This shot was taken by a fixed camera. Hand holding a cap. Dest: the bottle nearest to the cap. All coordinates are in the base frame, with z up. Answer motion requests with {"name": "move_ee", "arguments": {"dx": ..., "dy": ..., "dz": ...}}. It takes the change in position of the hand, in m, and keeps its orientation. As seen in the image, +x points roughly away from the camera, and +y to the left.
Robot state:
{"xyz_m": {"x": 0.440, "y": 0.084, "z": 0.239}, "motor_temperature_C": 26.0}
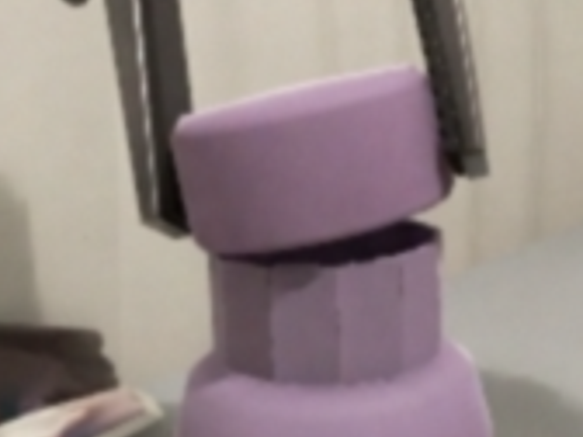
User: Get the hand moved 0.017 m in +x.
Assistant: {"name": "move_ee", "arguments": {"dx": 0.017, "dy": 0.000, "dz": 0.000}}
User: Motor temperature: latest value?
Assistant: 26.0 C
